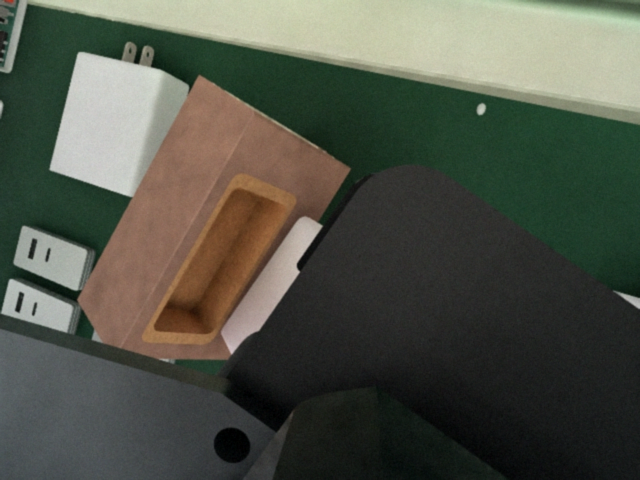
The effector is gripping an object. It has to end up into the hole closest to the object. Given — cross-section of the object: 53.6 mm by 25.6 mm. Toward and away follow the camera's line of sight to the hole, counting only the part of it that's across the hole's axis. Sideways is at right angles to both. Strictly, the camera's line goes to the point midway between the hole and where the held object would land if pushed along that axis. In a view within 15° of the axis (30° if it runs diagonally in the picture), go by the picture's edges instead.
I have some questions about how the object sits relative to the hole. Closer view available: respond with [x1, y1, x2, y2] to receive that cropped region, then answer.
[110, 50, 460, 400]
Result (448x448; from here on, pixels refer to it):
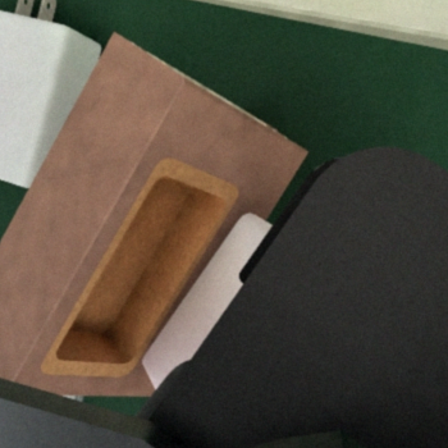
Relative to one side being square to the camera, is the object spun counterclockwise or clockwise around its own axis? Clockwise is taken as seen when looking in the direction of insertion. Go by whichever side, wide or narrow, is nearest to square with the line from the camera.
counterclockwise
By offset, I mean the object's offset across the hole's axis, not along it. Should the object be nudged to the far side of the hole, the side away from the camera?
No
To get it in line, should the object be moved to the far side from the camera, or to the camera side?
To the camera side, 27 mm.
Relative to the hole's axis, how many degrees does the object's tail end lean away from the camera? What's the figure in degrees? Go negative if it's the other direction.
-14.9
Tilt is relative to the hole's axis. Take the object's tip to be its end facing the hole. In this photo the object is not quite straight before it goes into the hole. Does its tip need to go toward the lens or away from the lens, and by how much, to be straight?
Toward the lens, 14.9°
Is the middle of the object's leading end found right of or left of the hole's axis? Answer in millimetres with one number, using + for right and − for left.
+10
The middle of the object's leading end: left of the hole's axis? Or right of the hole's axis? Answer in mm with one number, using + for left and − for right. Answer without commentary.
-10
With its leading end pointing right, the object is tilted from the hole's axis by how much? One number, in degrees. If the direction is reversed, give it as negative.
+6.1
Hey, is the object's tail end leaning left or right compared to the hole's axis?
left
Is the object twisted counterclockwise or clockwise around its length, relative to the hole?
clockwise
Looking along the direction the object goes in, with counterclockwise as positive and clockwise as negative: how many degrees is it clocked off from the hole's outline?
-3.8°
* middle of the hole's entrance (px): (143, 277)
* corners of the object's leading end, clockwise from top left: (245, 208), (306, 245), (205, 386), (137, 364)
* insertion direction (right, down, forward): [-0.63, -0.51, 0.58]
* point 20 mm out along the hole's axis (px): (186, 323)
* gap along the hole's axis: 5 mm
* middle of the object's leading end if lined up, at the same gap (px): (154, 288)
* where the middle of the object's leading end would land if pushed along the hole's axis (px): (213, 293)
